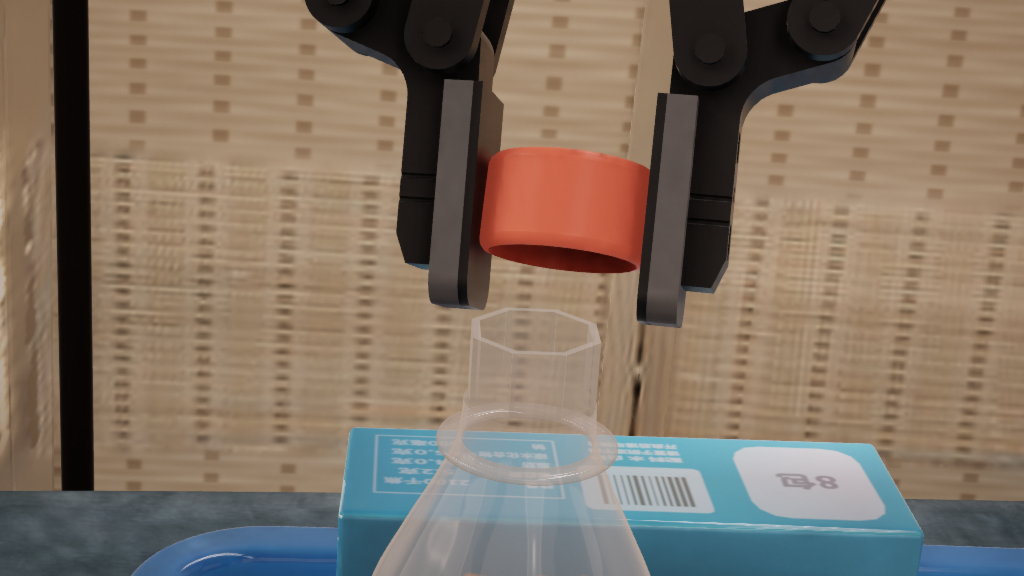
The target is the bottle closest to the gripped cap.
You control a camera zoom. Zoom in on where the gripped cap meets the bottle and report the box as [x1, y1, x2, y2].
[360, 70, 680, 390]
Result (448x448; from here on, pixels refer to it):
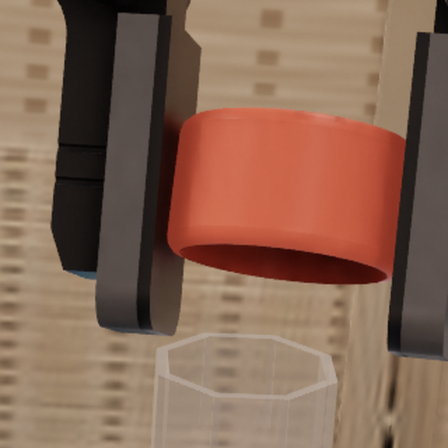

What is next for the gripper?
Tilt the gripped cap's back end 3° to the left and 27° nearer to the camera, pivoting on its leading end. Shift the gripped cap 4 mm to the left and 3 mm further from the camera. Then slide it straight on.
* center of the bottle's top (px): (246, 364)
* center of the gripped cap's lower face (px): (283, 265)
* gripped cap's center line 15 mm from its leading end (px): (298, 146)
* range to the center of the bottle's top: 29.4 cm
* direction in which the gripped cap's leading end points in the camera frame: [-0.13, 0.98, -0.13]
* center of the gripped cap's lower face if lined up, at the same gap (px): (254, 254)
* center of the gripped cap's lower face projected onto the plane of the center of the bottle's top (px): (274, 376)
